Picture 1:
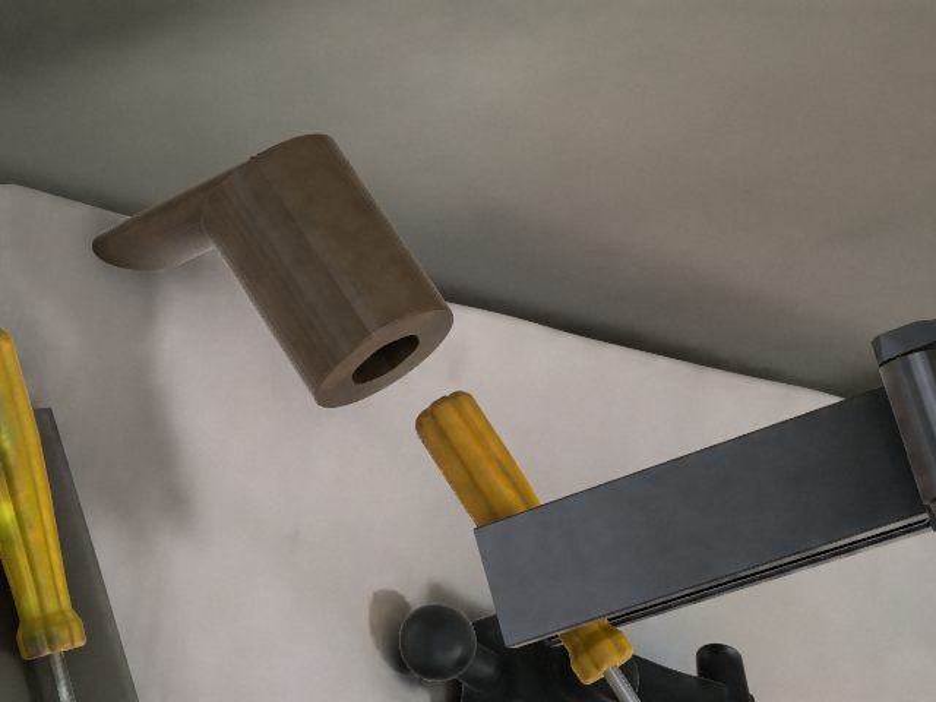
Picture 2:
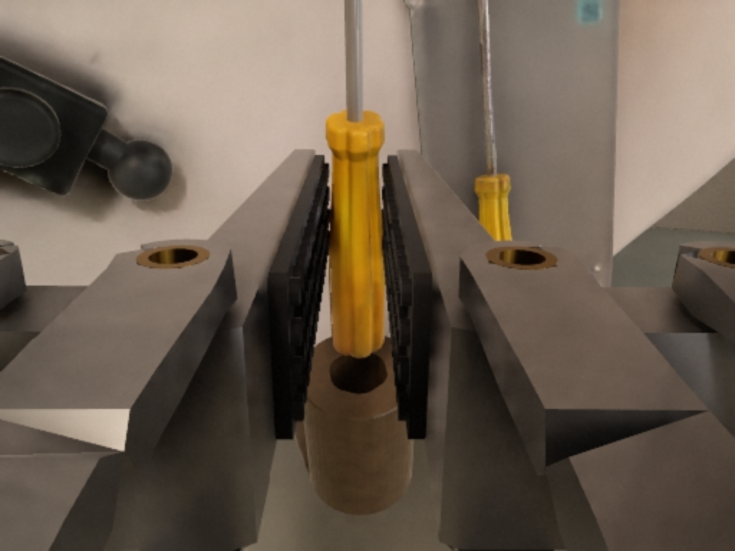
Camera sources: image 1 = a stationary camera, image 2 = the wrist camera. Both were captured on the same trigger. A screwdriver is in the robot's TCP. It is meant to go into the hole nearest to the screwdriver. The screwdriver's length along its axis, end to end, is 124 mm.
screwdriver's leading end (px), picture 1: [438, 405]
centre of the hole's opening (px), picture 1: [385, 359]
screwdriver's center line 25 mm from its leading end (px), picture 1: [510, 516]
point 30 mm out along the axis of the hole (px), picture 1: [472, 489]
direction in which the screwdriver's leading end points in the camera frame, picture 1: [-0.53, -0.80, 0.29]
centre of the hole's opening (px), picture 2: [358, 371]
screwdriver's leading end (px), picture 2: [357, 344]
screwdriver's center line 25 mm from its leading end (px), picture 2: [356, 261]
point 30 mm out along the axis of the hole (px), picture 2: [355, 281]
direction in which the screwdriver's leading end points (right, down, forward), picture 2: [0.00, 0.79, 0.62]
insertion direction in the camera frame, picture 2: [0.01, 0.78, 0.62]
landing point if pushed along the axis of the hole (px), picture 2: [358, 381]
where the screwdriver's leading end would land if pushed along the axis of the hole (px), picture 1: [399, 348]
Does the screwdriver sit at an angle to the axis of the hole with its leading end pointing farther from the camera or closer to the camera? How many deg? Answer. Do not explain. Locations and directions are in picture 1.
0.2 degrees farther
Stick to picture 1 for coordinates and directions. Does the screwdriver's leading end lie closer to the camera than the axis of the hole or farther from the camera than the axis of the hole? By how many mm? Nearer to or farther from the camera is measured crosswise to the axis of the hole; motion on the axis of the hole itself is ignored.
1.0 mm closer
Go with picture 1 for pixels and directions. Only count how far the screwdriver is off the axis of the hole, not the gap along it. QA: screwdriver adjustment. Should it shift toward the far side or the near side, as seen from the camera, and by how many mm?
Far side, 1.0 mm
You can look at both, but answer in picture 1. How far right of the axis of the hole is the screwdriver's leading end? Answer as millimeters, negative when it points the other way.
3.4
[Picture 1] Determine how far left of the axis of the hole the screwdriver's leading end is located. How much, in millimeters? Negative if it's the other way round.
-3.4
